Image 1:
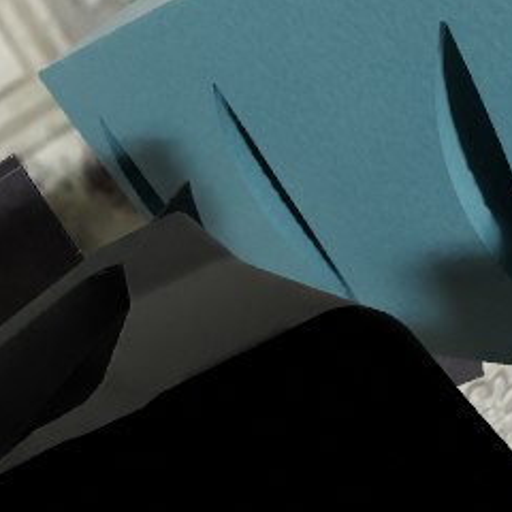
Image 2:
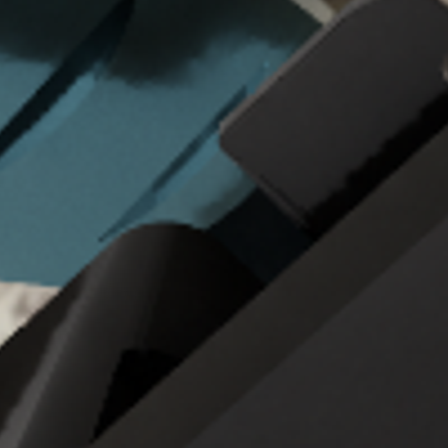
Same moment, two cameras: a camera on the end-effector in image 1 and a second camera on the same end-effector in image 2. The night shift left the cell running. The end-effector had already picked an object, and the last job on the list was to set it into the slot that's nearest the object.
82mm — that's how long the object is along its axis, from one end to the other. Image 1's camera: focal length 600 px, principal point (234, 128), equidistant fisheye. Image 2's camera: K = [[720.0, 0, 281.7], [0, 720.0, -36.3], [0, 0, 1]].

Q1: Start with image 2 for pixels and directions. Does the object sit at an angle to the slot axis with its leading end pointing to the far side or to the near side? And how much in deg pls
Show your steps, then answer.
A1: If it were straight, the object would be seen about 60° from end-on
It's seen about 52° from end-on
Its tail end leans 60 - 52 = 8° to the near side, so its leading end points to the far side
Final answer: Far side, 8 degrees
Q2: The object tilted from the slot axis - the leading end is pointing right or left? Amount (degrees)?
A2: Right, 3 degrees
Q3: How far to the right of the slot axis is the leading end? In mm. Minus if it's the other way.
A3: +8.0
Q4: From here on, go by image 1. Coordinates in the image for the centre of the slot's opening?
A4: (278, 208)
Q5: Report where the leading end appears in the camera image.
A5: (254, 291)
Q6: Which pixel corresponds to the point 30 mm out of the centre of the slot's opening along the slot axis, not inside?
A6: (172, 334)
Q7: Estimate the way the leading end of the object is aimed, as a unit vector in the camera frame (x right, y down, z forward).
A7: [0.48, -0.58, 0.66]
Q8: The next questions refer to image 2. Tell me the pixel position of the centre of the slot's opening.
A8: (195, 156)
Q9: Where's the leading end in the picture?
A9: (254, 175)
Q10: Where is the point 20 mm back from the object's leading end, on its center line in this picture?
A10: (300, 249)
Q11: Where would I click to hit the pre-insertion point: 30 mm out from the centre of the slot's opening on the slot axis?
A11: (267, 268)
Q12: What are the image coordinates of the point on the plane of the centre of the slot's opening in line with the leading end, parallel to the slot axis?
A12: (223, 131)
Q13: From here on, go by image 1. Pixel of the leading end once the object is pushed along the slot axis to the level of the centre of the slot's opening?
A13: (294, 240)
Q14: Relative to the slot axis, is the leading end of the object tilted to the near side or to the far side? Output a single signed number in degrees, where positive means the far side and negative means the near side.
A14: +7
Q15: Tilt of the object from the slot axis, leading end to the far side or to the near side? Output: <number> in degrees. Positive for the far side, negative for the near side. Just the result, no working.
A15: +7
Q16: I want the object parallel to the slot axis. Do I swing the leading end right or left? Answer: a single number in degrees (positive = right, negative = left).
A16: +5
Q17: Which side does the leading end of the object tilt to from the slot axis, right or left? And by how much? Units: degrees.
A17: Left, 5 degrees
